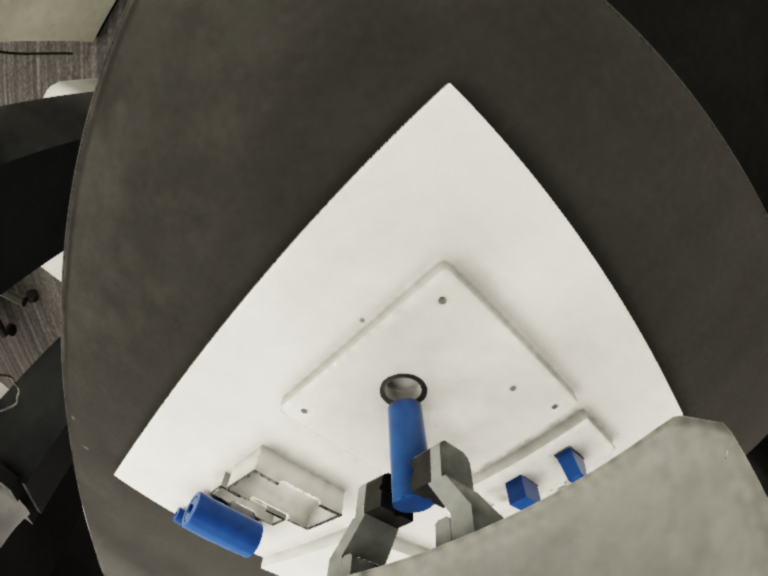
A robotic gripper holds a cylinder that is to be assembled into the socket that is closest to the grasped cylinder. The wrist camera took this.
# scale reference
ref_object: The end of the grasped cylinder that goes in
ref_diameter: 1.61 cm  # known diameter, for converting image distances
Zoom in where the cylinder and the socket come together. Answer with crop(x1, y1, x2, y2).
crop(280, 340, 480, 540)
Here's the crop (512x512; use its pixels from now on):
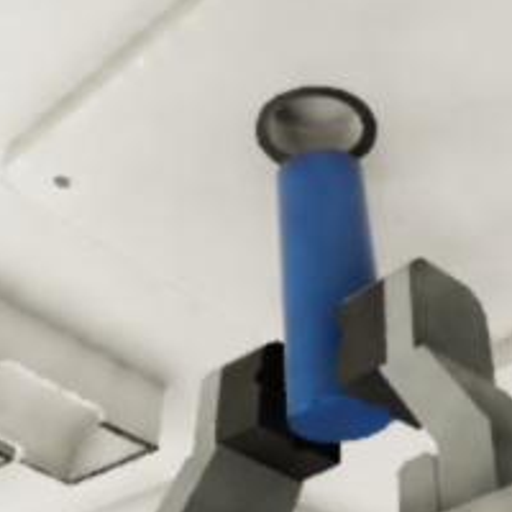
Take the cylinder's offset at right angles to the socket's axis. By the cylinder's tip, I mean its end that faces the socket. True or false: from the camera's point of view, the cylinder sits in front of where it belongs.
False
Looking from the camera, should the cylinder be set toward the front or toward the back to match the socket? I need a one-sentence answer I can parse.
It should be set toward the front.
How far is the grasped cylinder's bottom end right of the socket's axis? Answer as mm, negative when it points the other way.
0.6
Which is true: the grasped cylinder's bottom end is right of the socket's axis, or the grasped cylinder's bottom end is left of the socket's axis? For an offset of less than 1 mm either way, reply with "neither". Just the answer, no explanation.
neither
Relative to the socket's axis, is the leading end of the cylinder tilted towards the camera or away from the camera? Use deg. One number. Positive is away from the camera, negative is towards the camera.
-3
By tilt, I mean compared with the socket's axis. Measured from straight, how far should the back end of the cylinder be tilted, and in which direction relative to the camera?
3°, toward the camera
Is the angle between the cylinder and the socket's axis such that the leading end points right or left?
Left
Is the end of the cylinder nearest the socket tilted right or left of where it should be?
left
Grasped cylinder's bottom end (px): x=319, y=175
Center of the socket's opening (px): x=315, y=131
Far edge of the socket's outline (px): x=316, y=164
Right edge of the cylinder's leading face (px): x=364, y=172
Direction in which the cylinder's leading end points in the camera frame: [-0.04, -0.52, 0.85]
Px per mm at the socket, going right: 5.5
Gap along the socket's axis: 5.8 mm
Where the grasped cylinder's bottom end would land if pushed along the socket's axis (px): x=319, y=153
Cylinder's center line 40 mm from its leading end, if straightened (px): x=322, y=360
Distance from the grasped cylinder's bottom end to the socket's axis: 5.7 mm
